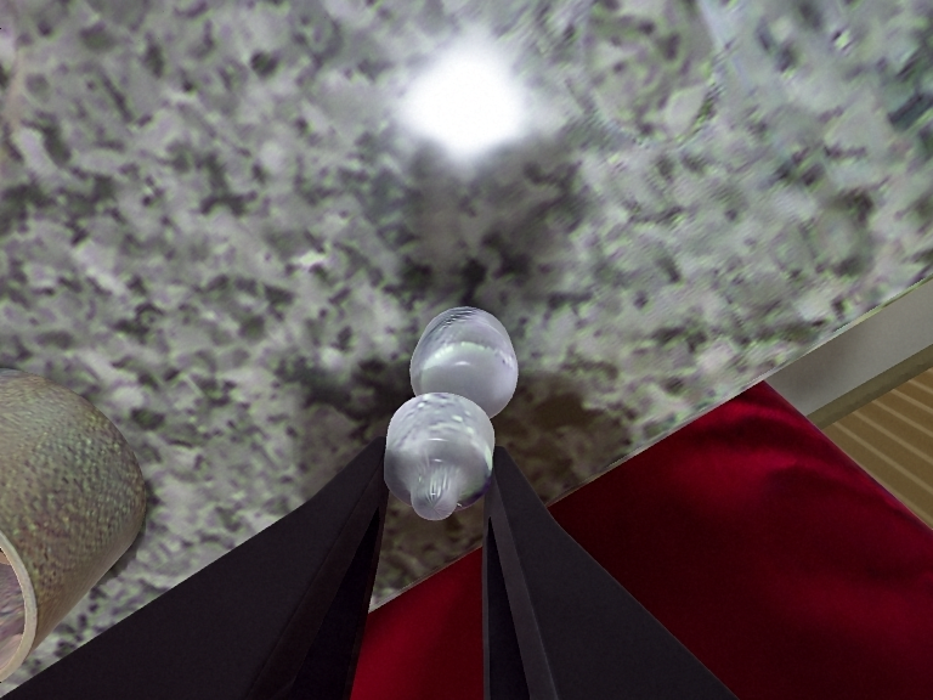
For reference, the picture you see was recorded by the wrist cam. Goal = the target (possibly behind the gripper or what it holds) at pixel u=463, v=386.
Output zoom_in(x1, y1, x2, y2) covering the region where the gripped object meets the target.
zoom_in(330, 310, 570, 550)
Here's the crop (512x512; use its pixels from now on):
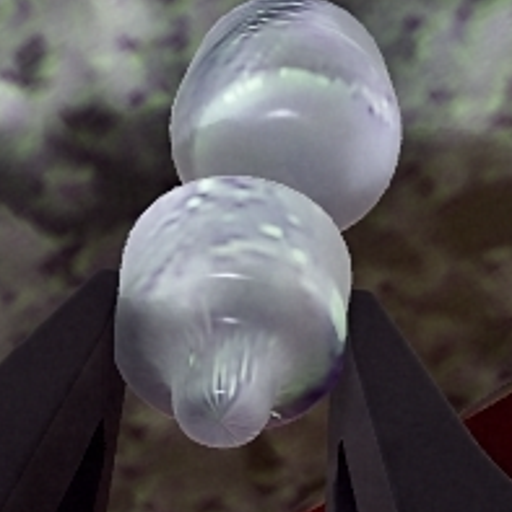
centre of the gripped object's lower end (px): (238, 261)
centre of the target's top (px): (283, 163)
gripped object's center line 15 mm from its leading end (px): (225, 370)
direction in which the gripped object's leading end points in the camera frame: [0.04, -0.53, 0.85]
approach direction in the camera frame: [0.02, -0.32, 0.95]
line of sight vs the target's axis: 23°
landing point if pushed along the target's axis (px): (250, 172)
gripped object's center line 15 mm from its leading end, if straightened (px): (227, 339)
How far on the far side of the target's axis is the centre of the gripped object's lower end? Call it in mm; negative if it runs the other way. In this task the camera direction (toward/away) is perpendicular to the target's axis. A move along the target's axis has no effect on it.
2
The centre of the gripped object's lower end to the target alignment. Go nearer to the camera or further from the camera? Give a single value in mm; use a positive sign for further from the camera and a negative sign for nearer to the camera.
-2
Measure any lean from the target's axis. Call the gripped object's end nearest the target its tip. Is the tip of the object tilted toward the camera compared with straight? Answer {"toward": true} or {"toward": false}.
{"toward": true}
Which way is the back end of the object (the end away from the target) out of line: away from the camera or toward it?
Away from the camera
